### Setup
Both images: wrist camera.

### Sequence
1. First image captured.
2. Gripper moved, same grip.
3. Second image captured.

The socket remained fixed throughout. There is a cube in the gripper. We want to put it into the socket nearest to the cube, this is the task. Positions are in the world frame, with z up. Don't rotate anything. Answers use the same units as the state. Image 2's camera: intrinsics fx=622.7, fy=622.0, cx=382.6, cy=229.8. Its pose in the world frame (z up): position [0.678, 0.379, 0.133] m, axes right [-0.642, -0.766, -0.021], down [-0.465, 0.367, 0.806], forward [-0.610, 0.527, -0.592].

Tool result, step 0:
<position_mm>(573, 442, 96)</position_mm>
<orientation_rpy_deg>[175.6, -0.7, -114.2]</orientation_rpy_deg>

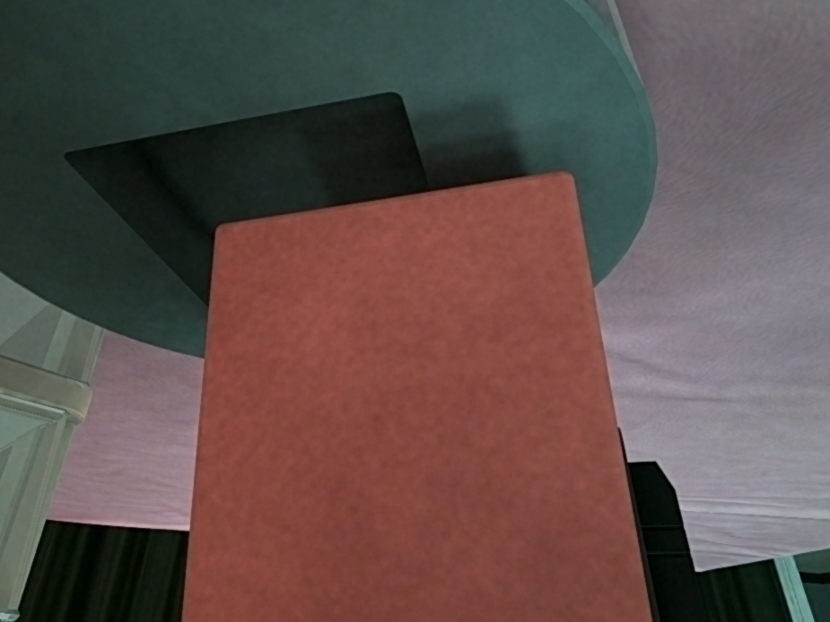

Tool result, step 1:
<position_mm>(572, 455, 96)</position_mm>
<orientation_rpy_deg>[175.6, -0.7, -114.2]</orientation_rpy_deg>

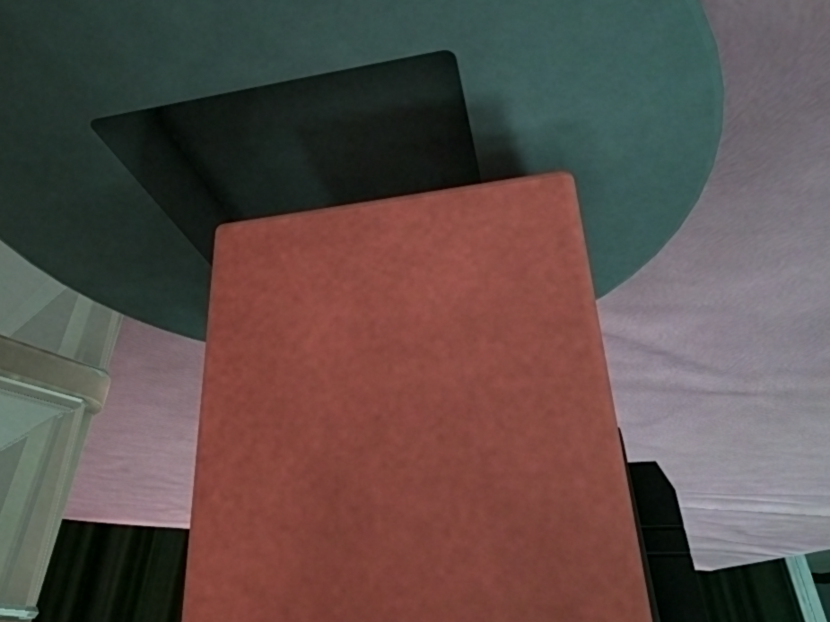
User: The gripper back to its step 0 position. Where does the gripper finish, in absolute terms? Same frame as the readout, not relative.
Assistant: (573, 442, 96)

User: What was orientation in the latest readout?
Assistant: [175.6, -0.7, -114.2]
